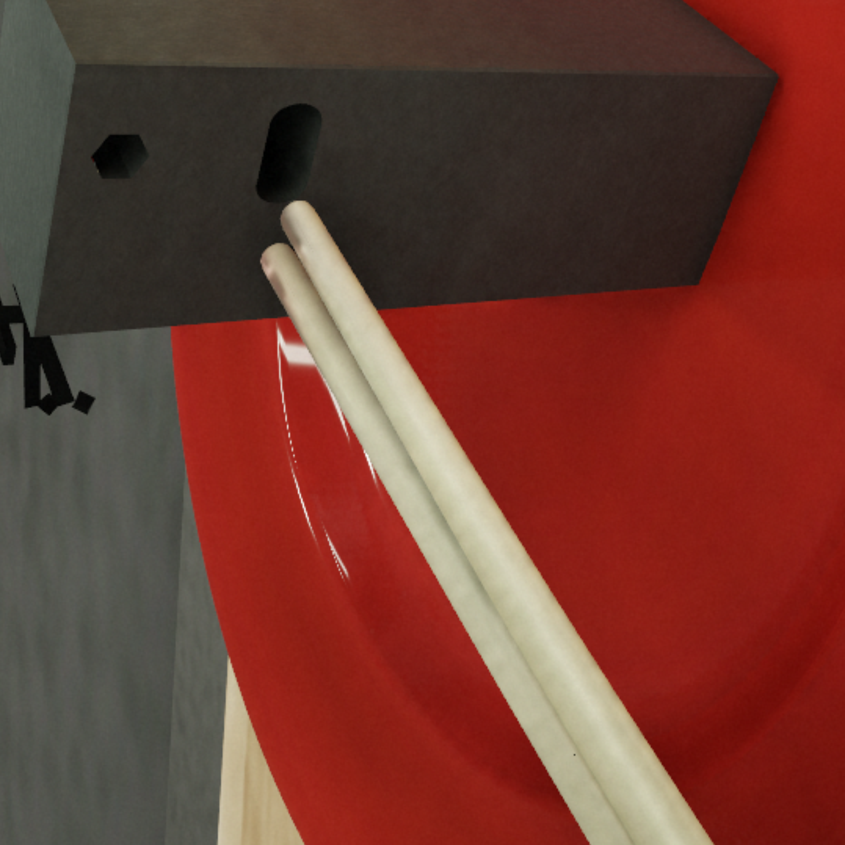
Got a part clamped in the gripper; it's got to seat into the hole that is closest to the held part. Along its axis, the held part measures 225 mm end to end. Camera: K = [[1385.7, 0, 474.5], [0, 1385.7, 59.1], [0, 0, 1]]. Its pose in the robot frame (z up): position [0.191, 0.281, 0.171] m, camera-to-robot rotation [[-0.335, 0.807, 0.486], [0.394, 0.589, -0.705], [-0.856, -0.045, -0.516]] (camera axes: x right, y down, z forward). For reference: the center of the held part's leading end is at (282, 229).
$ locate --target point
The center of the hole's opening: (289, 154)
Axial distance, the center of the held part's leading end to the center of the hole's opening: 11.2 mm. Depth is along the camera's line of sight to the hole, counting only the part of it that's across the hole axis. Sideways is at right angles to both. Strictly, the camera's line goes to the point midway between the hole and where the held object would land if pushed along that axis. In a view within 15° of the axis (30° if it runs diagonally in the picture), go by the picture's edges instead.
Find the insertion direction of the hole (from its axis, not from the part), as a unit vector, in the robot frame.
[0.15, -0.99, 0.00]
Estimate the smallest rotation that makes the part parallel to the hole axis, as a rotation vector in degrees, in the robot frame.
[12, 2, 16]
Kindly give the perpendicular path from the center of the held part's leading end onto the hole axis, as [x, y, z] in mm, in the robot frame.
[-2.6, -0.4, -4.2]
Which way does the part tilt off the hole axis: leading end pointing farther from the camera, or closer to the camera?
Closer
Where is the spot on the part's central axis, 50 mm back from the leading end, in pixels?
(536, 655)
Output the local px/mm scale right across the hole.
8.9
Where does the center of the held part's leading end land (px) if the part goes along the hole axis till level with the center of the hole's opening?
(249, 174)
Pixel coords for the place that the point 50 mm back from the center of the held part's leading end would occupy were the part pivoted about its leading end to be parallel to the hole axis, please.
(494, 583)
